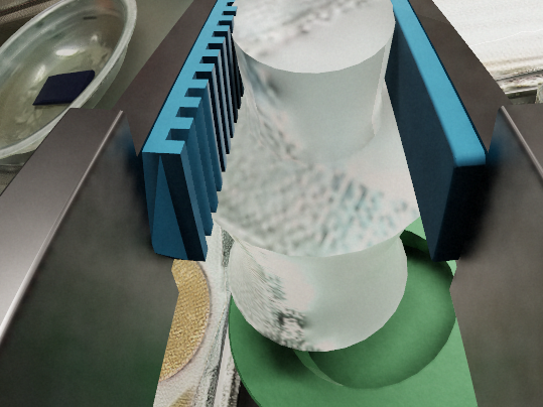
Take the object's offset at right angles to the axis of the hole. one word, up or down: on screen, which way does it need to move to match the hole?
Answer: down

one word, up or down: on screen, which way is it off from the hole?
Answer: up

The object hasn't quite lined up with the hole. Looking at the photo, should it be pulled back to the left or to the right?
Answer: It should be pulled back to the right.

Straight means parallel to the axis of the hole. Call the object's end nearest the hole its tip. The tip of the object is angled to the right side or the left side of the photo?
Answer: It is angled to the left side.

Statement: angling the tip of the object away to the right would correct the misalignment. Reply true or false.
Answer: true
